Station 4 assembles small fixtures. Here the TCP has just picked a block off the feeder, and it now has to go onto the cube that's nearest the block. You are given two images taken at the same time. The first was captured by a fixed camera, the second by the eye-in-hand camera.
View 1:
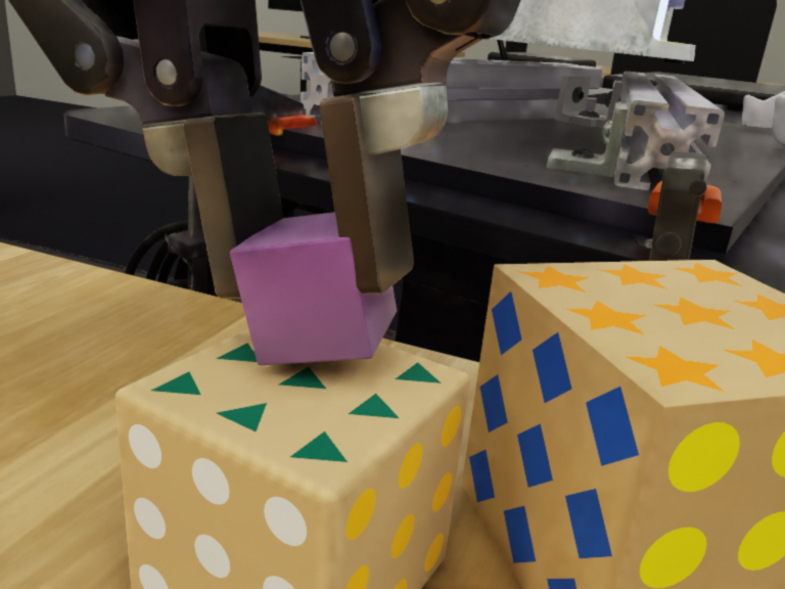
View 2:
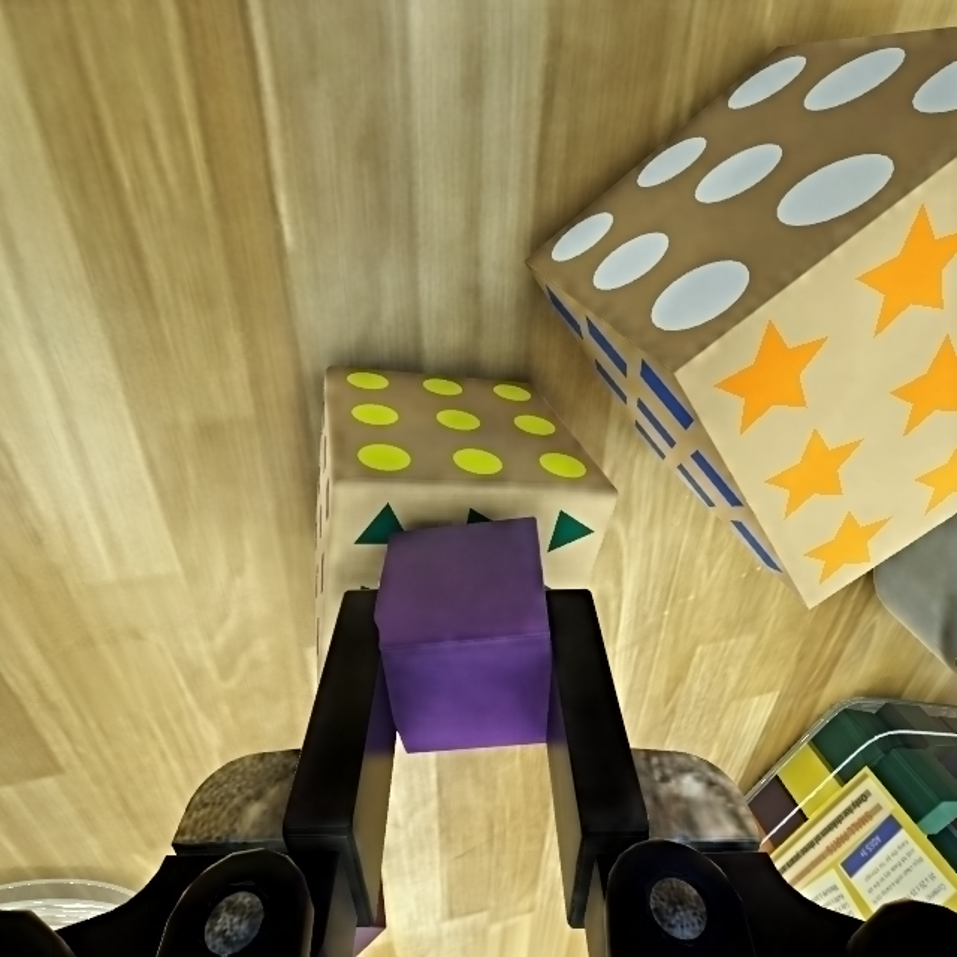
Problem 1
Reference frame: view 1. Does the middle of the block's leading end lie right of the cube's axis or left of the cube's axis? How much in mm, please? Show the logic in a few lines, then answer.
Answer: Leading end at [331, 337], cube at [304, 379]
Gap along the axis ≈ 5.3 mm
Pushed straight on, it lands at [330, 358]
Its miss has a component of 25.0 px right
Scale that way ≈ 4.63 px/mm
Offset = 25.0 / 4.63 = 5.4 mm
=> right, 5.4 mm
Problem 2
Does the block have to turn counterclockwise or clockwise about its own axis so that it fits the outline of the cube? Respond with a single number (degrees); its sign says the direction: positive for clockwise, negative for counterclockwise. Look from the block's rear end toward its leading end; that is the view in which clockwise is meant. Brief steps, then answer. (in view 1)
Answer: Across its leading end, its midline runs from [279, 341] to [386, 333]
Matched to the cube, that would run from [288, 333] to [378, 341]
So it's rolled about 20° counterclockwise
=> 20
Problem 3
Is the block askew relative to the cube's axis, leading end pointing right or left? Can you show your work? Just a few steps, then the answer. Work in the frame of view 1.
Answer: Leading end at [331, 337]
20 mm back along its center line: [313, 251]
If it were straight, that would be at [336, 251]
The difference has a component of 22.6 px left
At about 4.77 px/mm, that's 22.6 / 4.77 = 4.7 mm
Its rear end leans asin(4.7 / 20) = 14° that way, so its leading end points right
=> right
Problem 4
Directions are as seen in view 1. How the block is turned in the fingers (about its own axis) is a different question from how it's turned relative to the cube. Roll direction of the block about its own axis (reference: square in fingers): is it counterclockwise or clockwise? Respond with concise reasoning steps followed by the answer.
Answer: Across its leading end, its midline runs from [279, 341] to [386, 333]
Square in the fingers, that would run from [282, 338] to [383, 336]
So it's rolled about 8° counterclockwise
=> counterclockwise
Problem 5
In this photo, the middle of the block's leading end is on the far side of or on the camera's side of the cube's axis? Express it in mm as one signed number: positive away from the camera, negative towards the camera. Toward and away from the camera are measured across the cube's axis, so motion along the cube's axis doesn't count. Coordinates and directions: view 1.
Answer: 9.8
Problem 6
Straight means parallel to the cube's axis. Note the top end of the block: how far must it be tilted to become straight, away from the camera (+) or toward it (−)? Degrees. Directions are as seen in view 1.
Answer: -4°
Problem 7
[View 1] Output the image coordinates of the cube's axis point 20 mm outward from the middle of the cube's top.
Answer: [307, 291]
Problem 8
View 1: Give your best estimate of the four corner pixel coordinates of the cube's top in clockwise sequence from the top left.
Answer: [111, 388], [287, 307], [473, 372], [331, 497]
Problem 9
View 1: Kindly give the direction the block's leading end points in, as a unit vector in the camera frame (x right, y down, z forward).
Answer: [0.16, 0.93, 0.32]
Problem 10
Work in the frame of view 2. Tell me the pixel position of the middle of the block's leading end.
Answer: [473, 577]
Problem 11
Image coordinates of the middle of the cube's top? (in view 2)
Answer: [463, 602]
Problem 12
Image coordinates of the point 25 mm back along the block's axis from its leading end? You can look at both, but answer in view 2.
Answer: [470, 699]
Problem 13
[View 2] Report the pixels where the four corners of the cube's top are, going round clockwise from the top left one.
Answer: [334, 484], [623, 493], [553, 684], [317, 702]
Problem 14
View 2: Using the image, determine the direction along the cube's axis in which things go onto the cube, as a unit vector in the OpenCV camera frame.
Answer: [-0.24, -0.53, 0.82]
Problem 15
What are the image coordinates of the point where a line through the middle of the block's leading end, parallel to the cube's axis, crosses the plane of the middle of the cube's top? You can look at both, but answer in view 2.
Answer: [466, 558]
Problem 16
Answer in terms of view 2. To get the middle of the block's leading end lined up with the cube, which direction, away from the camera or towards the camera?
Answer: away
